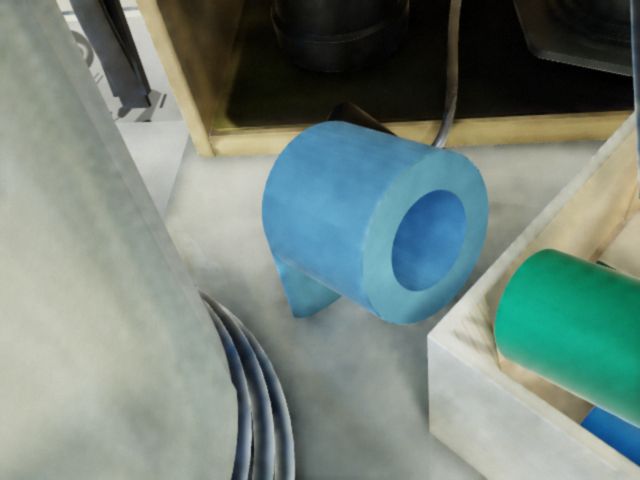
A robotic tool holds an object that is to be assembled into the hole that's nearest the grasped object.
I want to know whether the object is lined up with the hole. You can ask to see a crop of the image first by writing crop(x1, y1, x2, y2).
crop(260, 60, 640, 440)
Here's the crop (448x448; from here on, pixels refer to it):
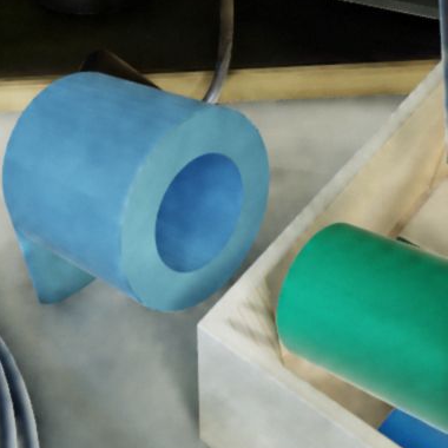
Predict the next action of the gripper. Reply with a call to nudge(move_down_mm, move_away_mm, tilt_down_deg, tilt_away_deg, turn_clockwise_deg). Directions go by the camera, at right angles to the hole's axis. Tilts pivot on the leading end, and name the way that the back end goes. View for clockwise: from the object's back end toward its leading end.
nudge(-4.5, 5.3, 1, 1, 0)
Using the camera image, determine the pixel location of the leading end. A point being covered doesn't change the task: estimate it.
(319, 288)
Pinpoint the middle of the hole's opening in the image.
(200, 214)
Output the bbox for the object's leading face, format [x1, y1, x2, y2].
[274, 221, 361, 353]
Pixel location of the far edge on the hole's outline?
(234, 229)
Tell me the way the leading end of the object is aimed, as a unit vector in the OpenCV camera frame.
[-0.61, -0.29, 0.73]
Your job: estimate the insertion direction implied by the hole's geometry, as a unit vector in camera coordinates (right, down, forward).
[-0.61, -0.31, 0.73]
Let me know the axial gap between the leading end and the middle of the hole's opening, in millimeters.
38
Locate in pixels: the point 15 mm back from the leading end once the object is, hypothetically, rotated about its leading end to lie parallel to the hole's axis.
(390, 320)
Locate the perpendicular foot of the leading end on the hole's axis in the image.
(341, 273)
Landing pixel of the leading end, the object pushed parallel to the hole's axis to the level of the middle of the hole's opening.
(179, 225)
